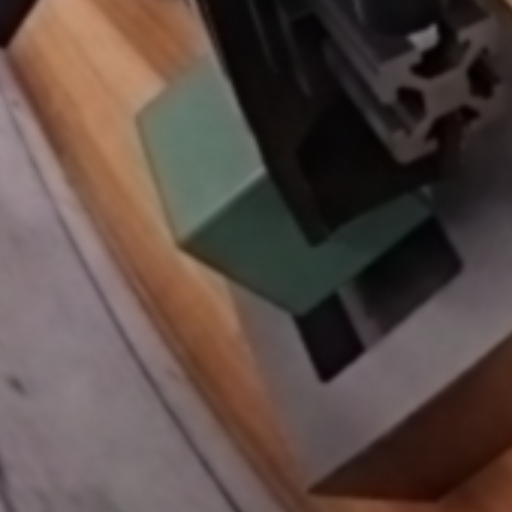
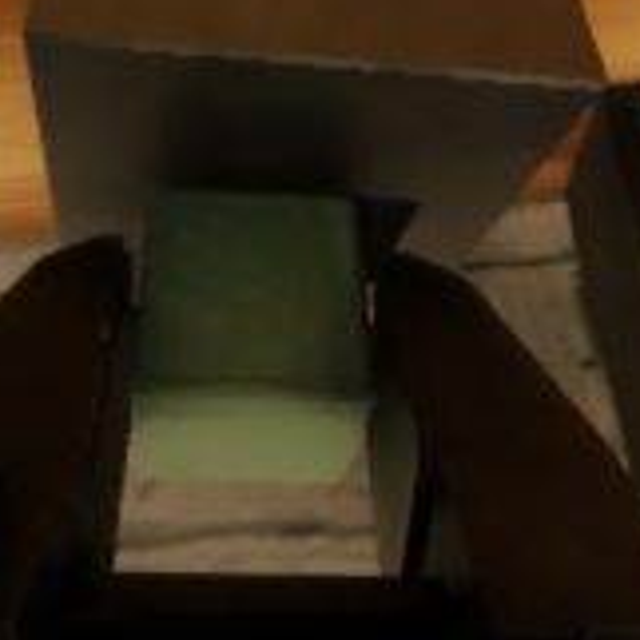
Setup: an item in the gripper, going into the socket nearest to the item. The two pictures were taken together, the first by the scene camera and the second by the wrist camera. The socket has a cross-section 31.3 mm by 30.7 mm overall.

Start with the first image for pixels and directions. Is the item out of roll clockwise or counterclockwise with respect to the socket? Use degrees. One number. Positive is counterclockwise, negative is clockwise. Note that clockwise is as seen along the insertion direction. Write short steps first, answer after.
Across its leading end, its midline runs from (268, 257) to (401, 149)
Matched to the socket, that would run from (267, 254) to (403, 152)
So it's rolled about 3° counterclockwise
=> 3

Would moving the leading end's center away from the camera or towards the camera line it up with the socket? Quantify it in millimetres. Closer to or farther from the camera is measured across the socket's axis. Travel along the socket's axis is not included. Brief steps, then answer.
The first image: leading end at (333, 205), socket at (353, 255)
The second image: leading end at (246, 244), socket at (299, 240)
Let g be the gap along the axis, d the offset away from the first image's camera, and s the offset downward in the first image
s ≈ -6.2 mm
In the first image it looks 6.2 mm out along the axis: 0.68 g + 0.73 d + 0.02 s = 6.2
In the second image it looks -8.2 mm across the axis (right is positive): -0.94 d + 0.34 s = -8.2
Solving: g = 2.3 mm, d = 6.5 mm
=> towards, 6.5 mm

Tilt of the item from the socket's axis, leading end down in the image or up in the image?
down

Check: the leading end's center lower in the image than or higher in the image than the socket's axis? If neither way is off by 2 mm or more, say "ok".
higher

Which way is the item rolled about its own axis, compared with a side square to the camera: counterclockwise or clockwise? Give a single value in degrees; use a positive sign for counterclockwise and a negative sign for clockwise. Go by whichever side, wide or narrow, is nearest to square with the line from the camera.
-17
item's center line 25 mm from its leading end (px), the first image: (241, 131)
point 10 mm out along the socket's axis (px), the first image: (311, 237)
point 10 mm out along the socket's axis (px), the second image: (301, 301)
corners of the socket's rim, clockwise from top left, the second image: (210, 186), (423, 201), (371, 284), (196, 273)
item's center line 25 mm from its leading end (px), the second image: (246, 405)
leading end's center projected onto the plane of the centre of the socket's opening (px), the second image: (247, 231)
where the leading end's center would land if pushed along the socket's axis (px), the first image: (342, 209)

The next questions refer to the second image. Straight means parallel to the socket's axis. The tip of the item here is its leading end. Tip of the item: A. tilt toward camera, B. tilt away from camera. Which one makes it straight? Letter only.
A

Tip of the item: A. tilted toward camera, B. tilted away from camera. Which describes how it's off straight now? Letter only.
B
